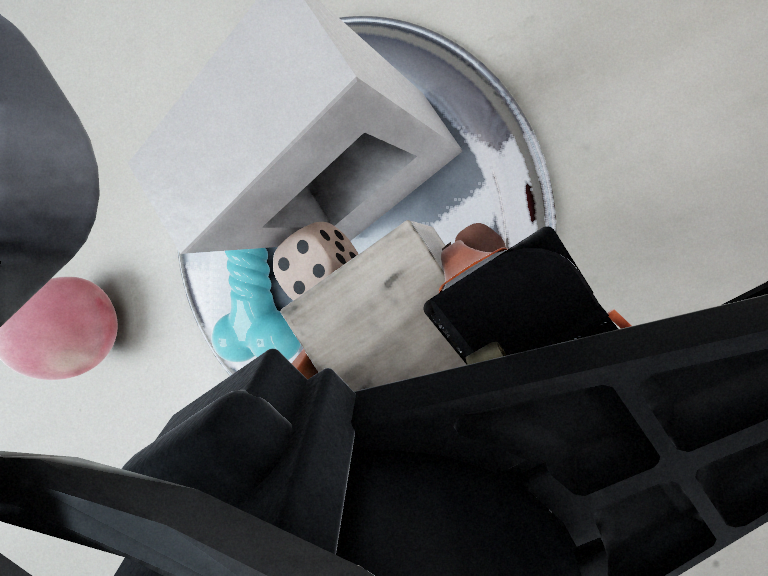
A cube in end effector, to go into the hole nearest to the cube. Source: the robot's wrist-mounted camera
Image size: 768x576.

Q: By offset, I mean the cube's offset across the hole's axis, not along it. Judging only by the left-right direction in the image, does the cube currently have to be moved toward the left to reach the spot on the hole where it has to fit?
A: No

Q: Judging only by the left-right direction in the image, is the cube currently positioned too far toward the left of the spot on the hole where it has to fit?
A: Yes

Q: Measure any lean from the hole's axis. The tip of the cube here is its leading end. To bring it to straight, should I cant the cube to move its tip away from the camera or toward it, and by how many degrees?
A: Tip away from the camera, 3°

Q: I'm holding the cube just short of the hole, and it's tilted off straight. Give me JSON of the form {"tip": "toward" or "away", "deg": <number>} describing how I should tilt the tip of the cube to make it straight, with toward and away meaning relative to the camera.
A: {"tip": "away", "deg": 3}

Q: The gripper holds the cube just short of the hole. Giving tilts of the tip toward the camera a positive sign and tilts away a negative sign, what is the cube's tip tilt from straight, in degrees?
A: +3°

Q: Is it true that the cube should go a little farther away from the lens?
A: Yes

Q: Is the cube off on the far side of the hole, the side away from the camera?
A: No

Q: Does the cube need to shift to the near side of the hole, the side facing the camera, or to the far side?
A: far
